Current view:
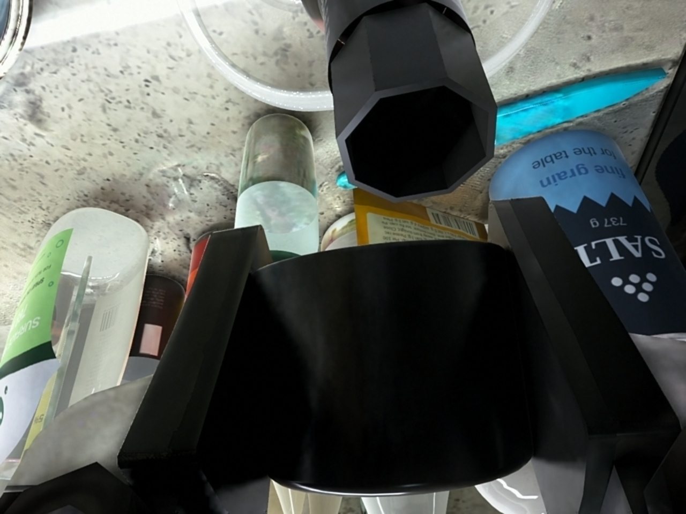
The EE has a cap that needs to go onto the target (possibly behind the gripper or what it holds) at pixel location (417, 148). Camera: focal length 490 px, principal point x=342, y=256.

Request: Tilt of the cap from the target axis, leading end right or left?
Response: right

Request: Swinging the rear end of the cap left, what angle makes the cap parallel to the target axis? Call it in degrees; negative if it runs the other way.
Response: -2

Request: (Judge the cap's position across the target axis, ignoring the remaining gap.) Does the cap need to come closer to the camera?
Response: No.

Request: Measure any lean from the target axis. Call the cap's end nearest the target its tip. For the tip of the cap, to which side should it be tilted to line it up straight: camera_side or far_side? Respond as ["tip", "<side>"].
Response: ["tip", "far_side"]

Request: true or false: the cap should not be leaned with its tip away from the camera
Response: false

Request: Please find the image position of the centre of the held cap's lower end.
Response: x=374, y=268

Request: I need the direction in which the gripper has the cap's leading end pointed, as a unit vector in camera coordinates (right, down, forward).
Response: [-0.09, -0.98, 0.19]

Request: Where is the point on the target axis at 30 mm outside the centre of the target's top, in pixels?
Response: x=448, y=295

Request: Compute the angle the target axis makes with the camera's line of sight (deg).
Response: 44

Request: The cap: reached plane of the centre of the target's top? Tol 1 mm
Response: no

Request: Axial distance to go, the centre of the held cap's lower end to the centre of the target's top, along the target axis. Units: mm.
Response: 27.6 mm

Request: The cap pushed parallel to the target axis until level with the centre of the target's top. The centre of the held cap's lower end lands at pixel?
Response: x=359, y=132

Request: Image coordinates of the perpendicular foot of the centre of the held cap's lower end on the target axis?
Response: x=445, y=280
